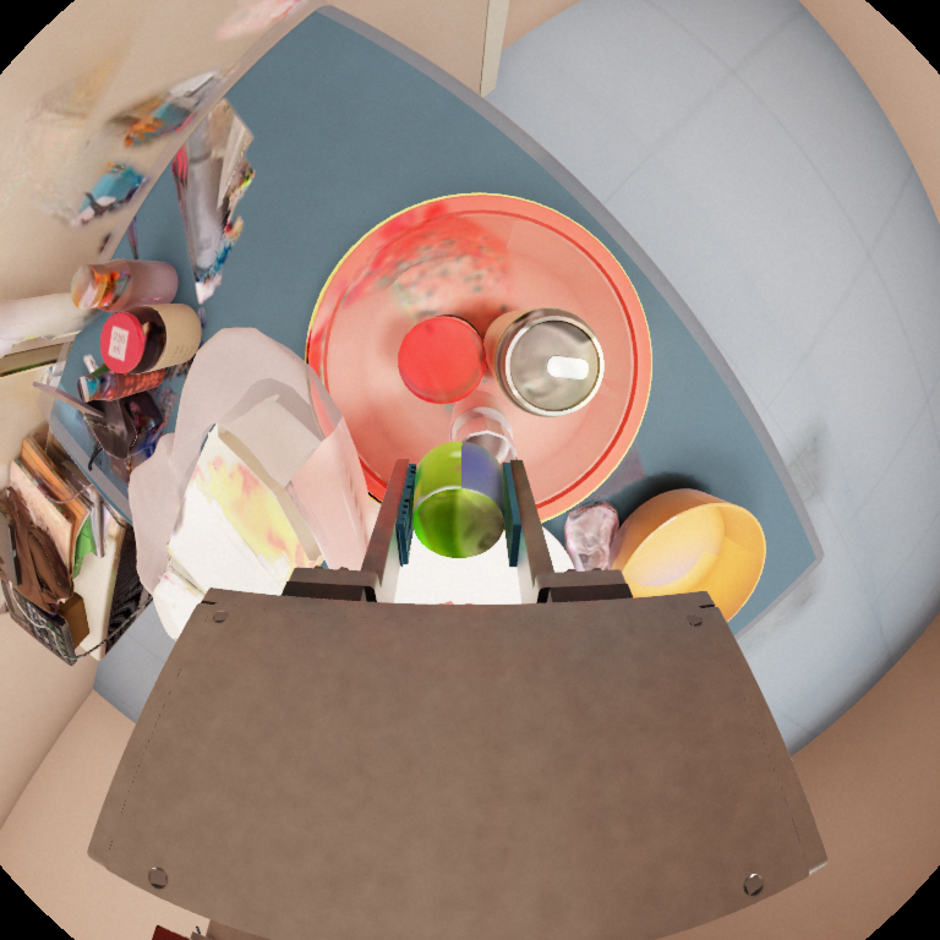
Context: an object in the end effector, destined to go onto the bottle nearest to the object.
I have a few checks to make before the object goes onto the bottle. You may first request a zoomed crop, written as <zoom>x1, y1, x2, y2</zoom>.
<zoom>360, 370, 590, 600</zoom>
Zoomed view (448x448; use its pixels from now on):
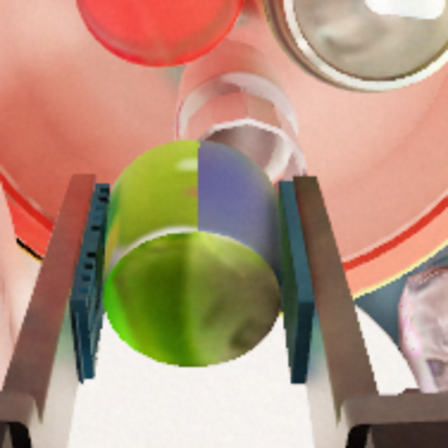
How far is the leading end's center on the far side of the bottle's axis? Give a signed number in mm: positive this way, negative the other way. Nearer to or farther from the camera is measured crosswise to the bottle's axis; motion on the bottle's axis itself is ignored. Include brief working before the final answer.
Leading end at (193, 213), bottle at (243, 182)
Gap along the axis ≈ 21.6 mm
Pushed straight on, it lands at (194, 182)
Its miss has a component of 3.3 px to the near side
Scale that way ≈ 3.6 px/mm
Offset = 3.3 / 3.6 = 0.9 mm
Answer: -0.9
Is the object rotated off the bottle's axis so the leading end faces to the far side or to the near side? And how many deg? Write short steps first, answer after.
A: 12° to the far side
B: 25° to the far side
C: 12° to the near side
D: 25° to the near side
If it were straight, the object would be seen about 22° from end-on
It's seen about 34° from end-on
Its back end leans 34 - 22 = 12° to the far side, so its leading end points to the near side
Answer: C
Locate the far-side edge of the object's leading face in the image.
(199, 280)
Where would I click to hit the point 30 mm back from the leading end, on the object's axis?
(192, 293)
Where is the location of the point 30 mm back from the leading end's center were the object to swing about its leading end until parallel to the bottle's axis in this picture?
(192, 267)
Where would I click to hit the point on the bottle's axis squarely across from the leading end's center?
(247, 213)
